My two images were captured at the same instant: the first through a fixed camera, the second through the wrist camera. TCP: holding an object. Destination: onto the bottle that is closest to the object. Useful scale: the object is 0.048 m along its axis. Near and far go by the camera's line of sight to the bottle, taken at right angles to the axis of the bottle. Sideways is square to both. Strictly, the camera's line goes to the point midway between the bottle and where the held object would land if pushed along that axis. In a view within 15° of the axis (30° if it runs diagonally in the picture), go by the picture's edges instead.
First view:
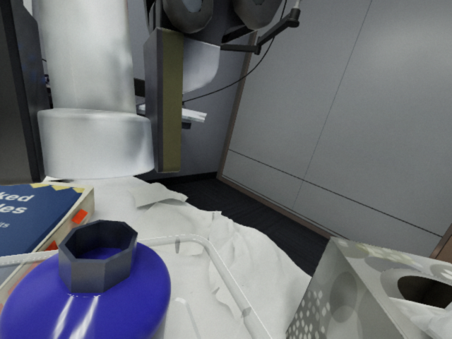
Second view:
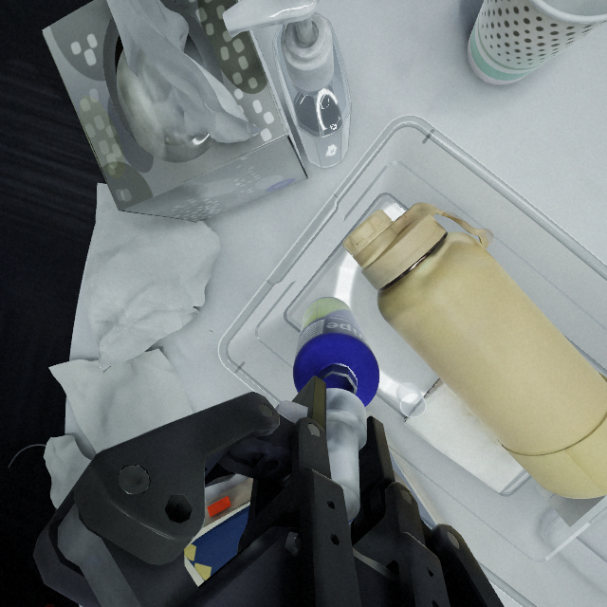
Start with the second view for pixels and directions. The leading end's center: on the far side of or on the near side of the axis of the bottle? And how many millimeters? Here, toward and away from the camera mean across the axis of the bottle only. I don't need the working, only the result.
Near side, 0.2 mm
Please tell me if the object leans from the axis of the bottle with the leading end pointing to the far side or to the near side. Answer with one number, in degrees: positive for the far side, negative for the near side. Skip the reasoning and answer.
-12
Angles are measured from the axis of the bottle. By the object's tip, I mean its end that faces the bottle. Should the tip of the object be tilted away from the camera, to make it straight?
Yes
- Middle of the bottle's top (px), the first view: [102, 238]
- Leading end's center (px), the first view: [105, 168]
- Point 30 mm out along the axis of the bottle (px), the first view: [107, 154]
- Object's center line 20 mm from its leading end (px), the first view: [100, 97]
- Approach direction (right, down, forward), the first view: [-0.23, 0.93, 0.30]
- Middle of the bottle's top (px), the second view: [335, 391]
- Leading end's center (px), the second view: [335, 413]
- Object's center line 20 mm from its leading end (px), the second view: [332, 444]
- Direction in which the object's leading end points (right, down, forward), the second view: [0.14, -0.36, 0.92]
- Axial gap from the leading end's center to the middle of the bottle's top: 25.8 mm
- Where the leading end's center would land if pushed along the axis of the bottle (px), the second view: [336, 391]
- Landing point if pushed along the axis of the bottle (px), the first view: [101, 239]
